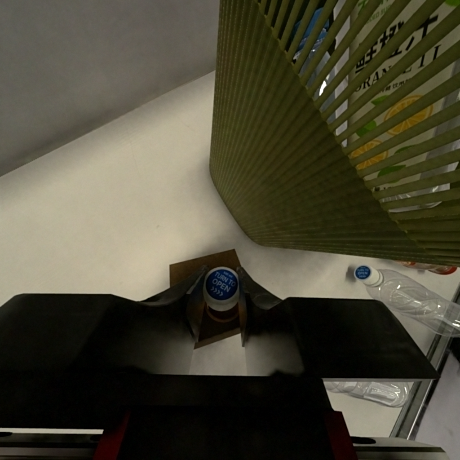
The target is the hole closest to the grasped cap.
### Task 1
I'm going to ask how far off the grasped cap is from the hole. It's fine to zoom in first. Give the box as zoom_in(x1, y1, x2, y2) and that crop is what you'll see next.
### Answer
zoom_in(170, 250, 270, 350)
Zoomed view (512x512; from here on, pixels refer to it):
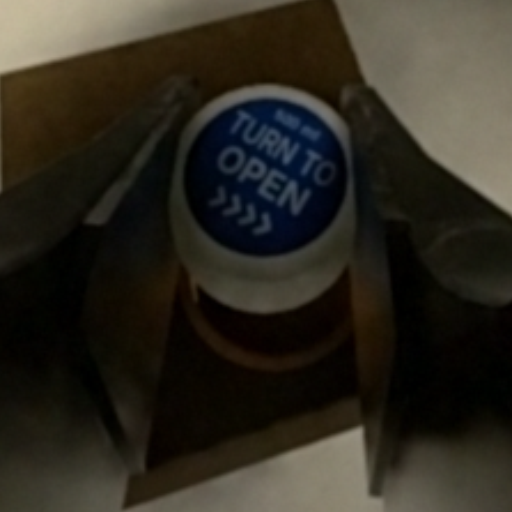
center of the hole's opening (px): (276, 256)
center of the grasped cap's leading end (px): (266, 211)
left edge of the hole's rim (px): (189, 272)
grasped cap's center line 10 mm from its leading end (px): (266, 185)
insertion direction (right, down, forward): [0.02, 0.69, 0.72]
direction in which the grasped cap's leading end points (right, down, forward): [-0.03, 0.69, 0.72]
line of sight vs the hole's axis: 19°
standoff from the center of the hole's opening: 22.2 mm
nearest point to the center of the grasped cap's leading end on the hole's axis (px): (270, 208)
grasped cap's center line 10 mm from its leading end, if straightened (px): (263, 185)
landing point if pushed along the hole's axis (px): (273, 259)
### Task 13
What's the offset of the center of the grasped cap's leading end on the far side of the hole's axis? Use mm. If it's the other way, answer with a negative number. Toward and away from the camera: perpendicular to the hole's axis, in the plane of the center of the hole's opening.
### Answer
-0.3
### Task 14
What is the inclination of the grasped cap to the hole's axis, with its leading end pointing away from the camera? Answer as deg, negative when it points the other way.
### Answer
1
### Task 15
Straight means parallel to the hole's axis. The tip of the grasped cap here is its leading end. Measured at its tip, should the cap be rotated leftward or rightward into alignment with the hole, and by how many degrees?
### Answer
Rightward, 3°
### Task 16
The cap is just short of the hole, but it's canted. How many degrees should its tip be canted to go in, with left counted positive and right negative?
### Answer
-3°
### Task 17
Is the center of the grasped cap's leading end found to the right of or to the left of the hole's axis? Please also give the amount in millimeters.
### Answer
0.7 mm left
